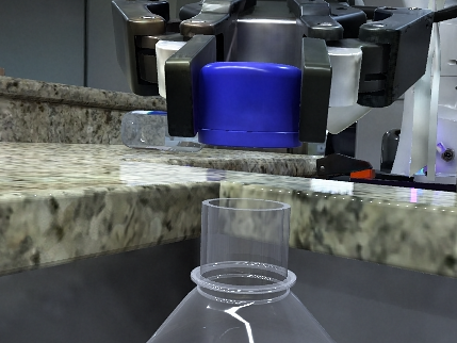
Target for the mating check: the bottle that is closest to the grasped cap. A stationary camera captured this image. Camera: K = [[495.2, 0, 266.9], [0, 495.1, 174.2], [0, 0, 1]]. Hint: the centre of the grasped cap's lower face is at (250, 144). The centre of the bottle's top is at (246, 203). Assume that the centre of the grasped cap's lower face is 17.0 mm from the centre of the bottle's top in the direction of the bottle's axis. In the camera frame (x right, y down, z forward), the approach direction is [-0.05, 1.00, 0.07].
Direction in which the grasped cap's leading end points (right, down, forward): [-0.04, 0.99, 0.13]
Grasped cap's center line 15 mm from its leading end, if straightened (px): (252, 91)
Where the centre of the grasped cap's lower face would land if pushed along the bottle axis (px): (247, 202)
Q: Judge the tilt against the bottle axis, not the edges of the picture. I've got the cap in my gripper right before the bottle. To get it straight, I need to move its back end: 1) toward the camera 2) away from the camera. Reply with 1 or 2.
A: 2
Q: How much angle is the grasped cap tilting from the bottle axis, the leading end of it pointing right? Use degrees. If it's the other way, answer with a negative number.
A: 1
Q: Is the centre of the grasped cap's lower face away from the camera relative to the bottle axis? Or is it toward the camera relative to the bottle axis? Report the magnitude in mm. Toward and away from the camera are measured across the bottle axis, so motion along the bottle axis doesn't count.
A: Unclear from this view: probably between 1.0 mm toward and 10.0 mm away. A closer look or another angle would help.
